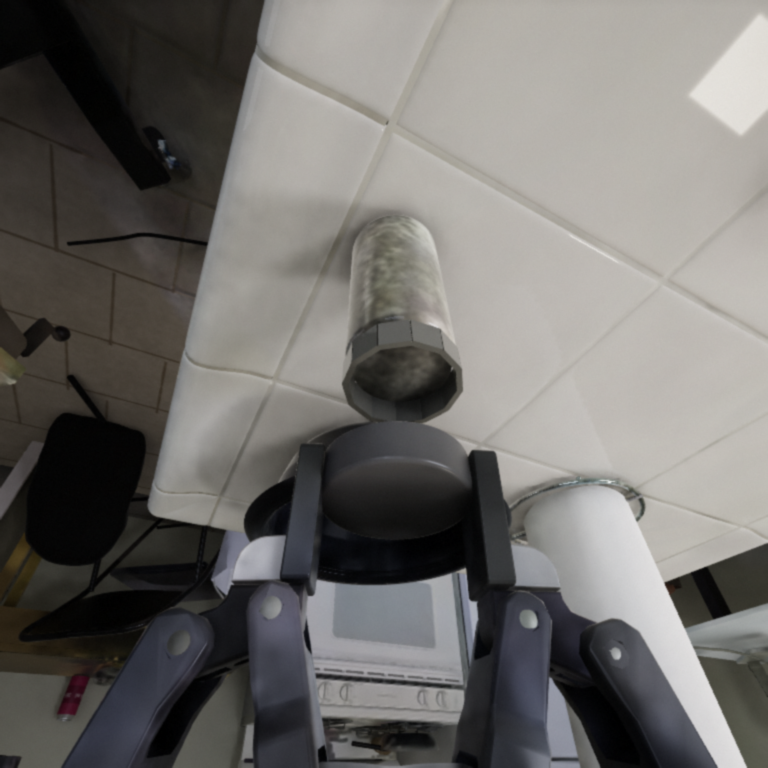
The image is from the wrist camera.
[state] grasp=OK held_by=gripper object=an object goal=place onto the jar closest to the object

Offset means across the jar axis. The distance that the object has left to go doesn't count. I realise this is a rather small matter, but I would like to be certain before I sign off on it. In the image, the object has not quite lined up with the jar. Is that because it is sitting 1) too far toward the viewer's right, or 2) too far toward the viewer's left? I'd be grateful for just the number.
2
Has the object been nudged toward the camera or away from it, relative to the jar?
Away from it
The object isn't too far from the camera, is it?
Yes, it is.
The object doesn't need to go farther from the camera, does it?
No, it doesn't.
